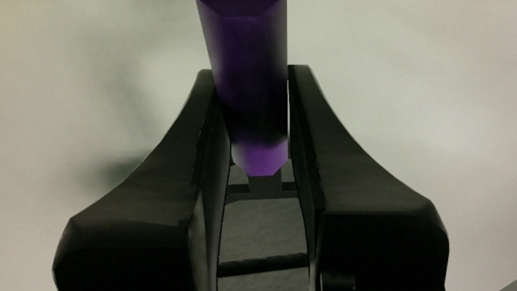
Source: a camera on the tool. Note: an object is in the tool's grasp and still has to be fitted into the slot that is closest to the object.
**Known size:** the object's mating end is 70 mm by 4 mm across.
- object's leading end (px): [271, 234]
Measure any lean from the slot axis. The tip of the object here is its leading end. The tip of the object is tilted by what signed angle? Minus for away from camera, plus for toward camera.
-5°
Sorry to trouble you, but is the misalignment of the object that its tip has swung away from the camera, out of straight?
Yes
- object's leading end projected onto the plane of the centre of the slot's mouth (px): [271, 238]
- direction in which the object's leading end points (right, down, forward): [-0.01, 0.28, 0.96]
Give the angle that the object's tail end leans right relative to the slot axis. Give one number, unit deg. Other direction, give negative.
-1
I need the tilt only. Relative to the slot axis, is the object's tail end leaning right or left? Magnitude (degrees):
left, 1°
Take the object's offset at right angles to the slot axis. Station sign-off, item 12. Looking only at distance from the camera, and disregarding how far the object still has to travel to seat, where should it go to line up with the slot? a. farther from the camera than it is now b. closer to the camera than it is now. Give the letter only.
b
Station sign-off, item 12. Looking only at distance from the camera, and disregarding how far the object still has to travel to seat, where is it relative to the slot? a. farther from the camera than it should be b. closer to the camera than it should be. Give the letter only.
a
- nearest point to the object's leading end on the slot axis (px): [274, 260]
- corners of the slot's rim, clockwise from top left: [198, 265], [348, 246], [351, 261], [199, 280]
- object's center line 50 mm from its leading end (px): [267, 205]
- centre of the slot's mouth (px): [274, 263]
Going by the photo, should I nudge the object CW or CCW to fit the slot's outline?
Nudge it 5° CCW.
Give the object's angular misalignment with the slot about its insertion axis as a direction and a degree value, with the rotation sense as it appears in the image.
clockwise 5 deg
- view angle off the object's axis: 14°
